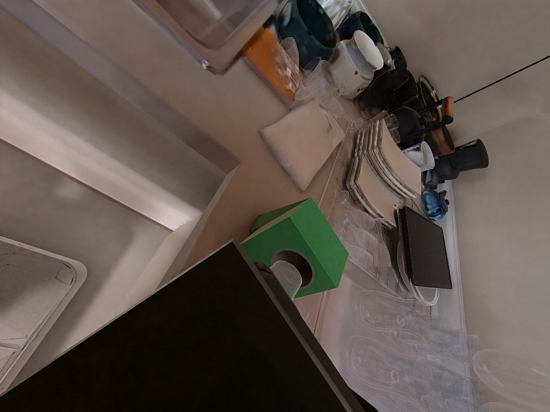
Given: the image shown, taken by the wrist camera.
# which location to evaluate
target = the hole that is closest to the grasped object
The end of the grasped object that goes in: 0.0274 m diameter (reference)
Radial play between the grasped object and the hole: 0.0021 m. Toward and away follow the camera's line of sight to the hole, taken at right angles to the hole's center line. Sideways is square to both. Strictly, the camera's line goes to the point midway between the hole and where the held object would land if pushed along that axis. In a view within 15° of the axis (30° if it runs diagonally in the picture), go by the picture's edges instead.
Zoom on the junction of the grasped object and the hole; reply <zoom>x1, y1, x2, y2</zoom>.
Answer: <zoom>240, 220, 340, 320</zoom>
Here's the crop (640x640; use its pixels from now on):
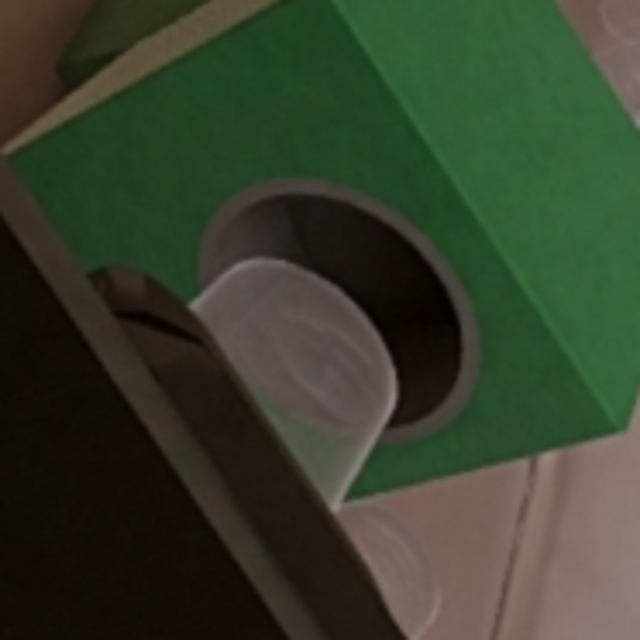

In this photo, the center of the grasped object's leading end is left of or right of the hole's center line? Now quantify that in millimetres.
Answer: 0 mm

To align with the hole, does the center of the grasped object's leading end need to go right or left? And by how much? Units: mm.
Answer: 0 mm

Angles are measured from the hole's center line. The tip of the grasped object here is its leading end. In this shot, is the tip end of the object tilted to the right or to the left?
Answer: It's tilted to the right.

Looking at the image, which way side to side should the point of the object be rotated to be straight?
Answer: Left

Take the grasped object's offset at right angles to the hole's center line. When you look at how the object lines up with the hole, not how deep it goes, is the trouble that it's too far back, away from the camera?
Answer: Yes

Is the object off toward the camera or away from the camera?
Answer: away from the camera

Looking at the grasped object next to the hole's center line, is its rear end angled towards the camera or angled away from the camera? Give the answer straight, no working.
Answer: Away

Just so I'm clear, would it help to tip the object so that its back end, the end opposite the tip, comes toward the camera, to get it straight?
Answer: Yes
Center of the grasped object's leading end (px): [307, 342]
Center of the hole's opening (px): [331, 313]
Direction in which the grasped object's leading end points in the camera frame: [0.56, -0.40, 0.72]
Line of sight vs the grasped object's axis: 54°
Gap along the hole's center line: 2 mm
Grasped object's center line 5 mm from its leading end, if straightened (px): [289, 368]
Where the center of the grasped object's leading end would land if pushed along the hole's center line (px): [314, 330]
